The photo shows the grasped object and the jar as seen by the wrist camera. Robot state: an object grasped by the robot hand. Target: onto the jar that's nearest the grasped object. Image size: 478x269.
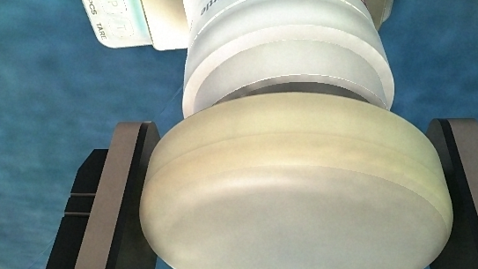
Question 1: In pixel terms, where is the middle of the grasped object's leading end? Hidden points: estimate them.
(288, 188)
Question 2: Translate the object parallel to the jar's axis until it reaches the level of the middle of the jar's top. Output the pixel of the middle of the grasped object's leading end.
(282, 134)
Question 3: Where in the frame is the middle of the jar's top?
(290, 147)
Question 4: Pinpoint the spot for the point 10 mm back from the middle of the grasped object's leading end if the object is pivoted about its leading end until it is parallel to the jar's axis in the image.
(293, 234)
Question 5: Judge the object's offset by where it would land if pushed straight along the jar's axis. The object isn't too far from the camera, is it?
No, it isn't.
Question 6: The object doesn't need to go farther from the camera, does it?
Yes, it does.
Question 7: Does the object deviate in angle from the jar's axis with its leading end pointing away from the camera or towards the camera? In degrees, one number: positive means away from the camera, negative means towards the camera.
0
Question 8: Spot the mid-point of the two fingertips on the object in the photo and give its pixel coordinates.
(287, 158)
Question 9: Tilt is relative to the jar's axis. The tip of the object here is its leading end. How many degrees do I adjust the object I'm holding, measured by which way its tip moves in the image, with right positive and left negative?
-5°
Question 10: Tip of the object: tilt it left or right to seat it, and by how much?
Left by 5°
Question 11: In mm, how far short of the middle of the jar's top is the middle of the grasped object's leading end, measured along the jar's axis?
13.6 mm
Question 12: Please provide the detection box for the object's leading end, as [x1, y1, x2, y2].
[149, 90, 440, 247]
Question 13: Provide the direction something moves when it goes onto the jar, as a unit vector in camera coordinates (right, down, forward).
[0.00, -0.79, 0.62]
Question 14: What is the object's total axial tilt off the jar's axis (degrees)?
5°
